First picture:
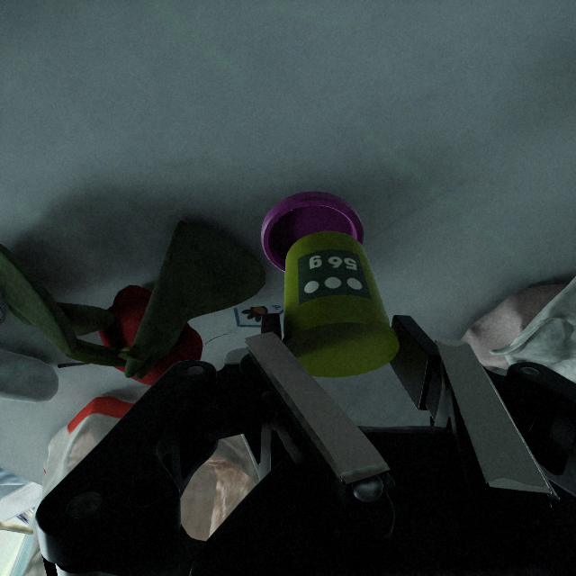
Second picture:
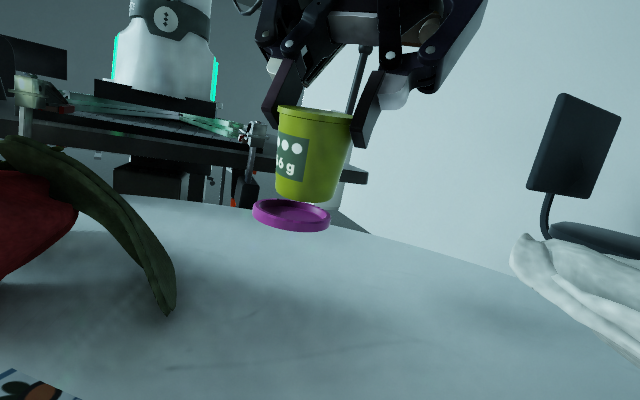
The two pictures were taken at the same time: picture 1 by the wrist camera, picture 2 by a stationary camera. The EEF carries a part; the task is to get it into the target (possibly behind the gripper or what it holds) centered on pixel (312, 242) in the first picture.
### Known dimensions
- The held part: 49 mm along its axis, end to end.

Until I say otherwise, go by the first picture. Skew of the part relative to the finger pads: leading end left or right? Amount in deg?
0 deg

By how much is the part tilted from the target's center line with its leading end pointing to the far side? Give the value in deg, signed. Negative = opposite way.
-8

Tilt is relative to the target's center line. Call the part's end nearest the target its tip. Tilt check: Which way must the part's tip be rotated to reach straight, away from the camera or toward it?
The tip must be rotated 8° away from the camera.
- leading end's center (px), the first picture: (325, 257)
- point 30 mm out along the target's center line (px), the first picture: (315, 286)
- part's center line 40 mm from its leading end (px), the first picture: (332, 332)
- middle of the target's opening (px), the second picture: (293, 208)
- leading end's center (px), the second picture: (304, 192)
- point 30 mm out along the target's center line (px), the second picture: (301, 162)
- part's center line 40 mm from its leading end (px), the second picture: (313, 127)
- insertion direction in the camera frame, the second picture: [-0.18, 0.96, 0.21]
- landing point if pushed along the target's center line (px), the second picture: (301, 210)
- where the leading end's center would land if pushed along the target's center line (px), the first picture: (323, 240)
